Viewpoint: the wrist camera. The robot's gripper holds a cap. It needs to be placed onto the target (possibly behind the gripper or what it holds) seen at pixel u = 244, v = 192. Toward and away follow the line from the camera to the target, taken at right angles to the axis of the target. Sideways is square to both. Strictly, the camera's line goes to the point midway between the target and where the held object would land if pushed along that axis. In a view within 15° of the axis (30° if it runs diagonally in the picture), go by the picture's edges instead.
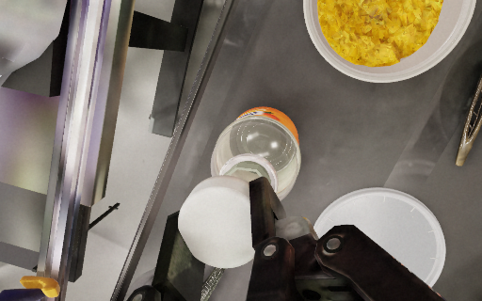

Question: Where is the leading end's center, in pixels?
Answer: (227, 214)

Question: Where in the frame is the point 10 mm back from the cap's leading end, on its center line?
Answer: (221, 224)

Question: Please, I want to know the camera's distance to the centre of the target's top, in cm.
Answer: 21.4 cm

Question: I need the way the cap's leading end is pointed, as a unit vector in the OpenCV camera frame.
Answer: [0.16, -0.26, 0.95]

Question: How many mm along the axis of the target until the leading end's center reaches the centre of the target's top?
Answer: 51.6 mm

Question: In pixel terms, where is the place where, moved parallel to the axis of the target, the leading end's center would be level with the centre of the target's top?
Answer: (242, 178)

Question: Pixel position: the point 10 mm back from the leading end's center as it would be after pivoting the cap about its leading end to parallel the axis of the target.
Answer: (222, 224)

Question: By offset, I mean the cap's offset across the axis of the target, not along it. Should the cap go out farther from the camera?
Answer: Yes

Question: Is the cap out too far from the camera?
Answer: No

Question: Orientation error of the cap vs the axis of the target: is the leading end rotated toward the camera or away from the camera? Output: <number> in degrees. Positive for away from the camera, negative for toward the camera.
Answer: -3

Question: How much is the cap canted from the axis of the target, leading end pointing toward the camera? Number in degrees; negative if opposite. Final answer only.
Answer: 3
